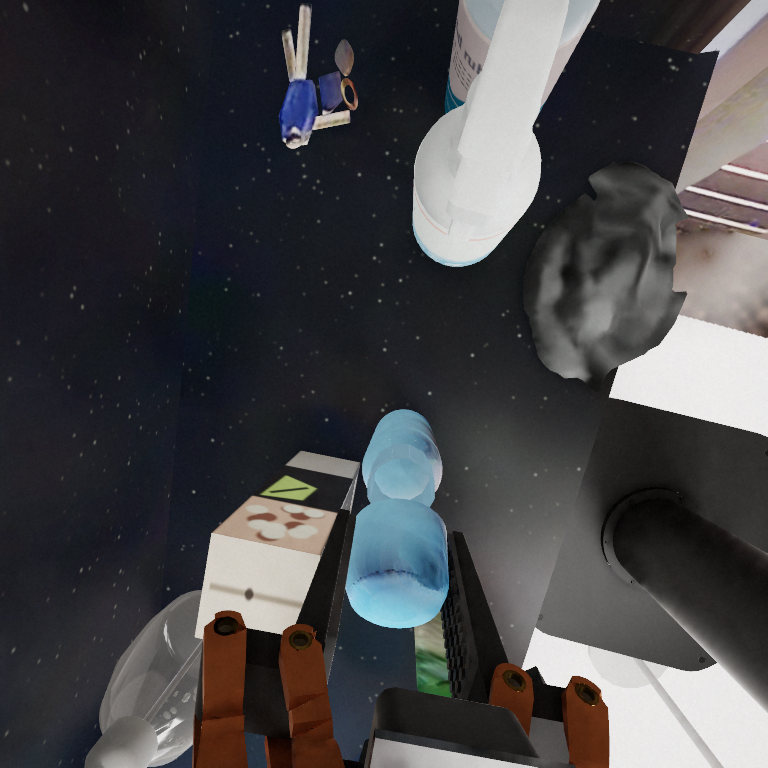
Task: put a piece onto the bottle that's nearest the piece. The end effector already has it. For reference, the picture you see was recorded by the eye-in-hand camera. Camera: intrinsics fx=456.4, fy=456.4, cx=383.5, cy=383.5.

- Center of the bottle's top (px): x=401, y=489
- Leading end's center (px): x=399, y=533
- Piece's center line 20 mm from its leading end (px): x=396, y=575
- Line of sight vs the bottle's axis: 17 degrees
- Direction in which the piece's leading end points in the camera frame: [0.08, -0.50, 0.86]
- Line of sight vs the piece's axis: 48 degrees
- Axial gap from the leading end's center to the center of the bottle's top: 30.6 mm
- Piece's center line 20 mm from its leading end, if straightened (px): x=398, y=555
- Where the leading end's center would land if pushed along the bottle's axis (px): x=400, y=507
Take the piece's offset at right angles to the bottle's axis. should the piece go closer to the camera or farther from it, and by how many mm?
closer to the camera, 8.7 mm
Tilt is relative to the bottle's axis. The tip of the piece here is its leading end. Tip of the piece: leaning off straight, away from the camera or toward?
Toward
